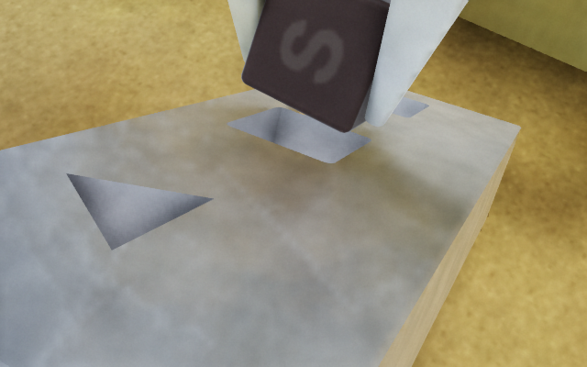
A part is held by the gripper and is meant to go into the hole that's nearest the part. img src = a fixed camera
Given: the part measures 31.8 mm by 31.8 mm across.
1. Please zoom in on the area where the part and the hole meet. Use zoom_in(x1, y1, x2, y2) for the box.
zoom_in(170, 0, 460, 290)
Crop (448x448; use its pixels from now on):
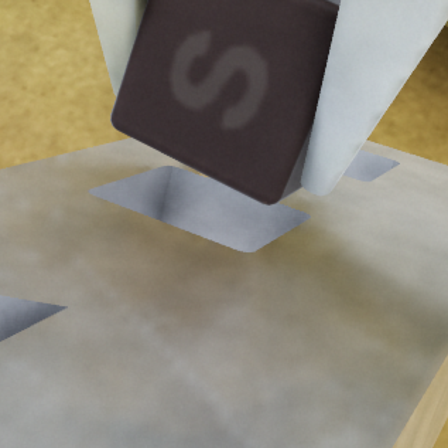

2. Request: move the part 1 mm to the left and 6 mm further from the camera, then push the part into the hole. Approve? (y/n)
No. Swing the part's tail end 8° to the left and 3° further from the camera, pivoting on its leading end. Turn it 3° clockwise, as seen from its tail end. Then make that move, and guide it straight in.

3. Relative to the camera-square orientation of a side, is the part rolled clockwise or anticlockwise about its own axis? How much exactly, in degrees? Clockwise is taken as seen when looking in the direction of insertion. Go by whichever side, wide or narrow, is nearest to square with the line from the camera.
Clockwise, 17°

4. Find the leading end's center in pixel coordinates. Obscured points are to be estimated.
[221, 153]

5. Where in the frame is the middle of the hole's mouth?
[204, 204]

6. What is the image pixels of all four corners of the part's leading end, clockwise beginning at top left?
[103, 127], [182, 106], [325, 176], [271, 212]

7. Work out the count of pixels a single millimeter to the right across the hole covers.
5.4

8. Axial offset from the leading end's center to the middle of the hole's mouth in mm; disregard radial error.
11 mm

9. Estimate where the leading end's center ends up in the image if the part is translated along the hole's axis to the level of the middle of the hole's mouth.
[207, 214]

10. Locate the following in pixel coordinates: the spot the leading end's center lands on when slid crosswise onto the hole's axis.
[218, 145]
